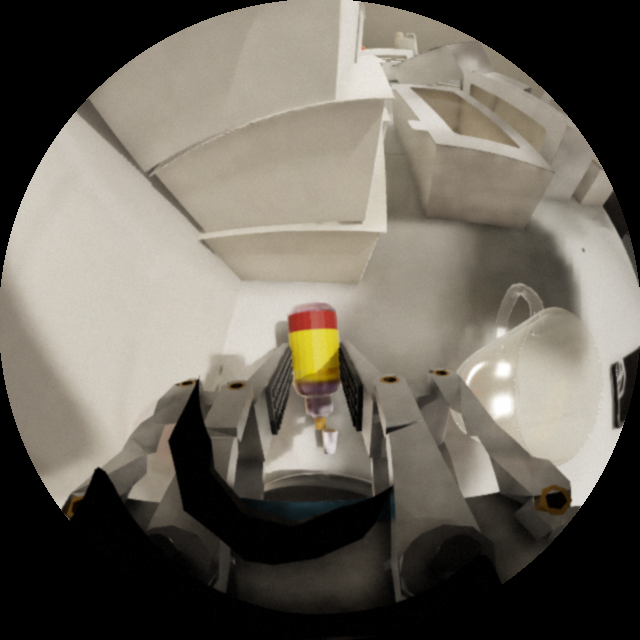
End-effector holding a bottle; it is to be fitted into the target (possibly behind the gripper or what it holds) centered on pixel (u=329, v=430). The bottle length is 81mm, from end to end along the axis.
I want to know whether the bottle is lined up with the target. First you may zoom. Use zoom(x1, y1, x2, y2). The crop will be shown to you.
zoom(270, 360, 370, 460)
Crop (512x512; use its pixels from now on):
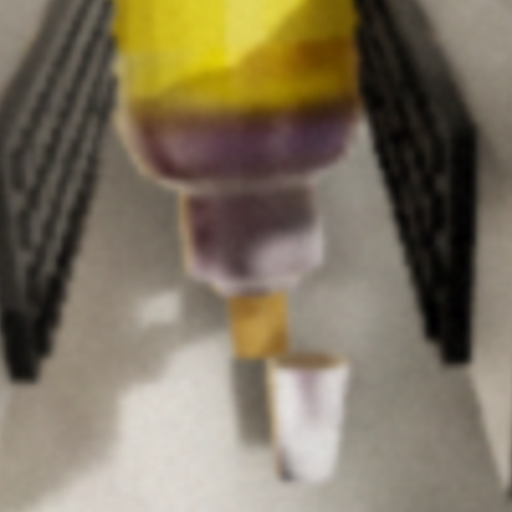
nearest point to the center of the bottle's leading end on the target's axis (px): (307, 343)
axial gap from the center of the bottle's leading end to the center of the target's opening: 2.5 mm
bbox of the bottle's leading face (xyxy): [232, 340, 290, 358]
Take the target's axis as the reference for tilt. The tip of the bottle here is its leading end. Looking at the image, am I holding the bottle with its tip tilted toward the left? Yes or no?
No
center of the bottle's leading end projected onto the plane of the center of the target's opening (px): (261, 367)
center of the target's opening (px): (307, 361)
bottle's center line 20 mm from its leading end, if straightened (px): (263, 199)
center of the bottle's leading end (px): (261, 349)
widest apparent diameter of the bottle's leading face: 58 px
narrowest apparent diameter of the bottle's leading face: 17 px
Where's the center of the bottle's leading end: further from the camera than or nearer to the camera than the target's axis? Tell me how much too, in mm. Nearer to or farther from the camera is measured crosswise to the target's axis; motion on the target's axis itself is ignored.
Can't tell exactly from this view: probably between 7.0 mm nearer and 5.0 mm further. I'd look again from closer, or from another side.
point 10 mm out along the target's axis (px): (308, 289)
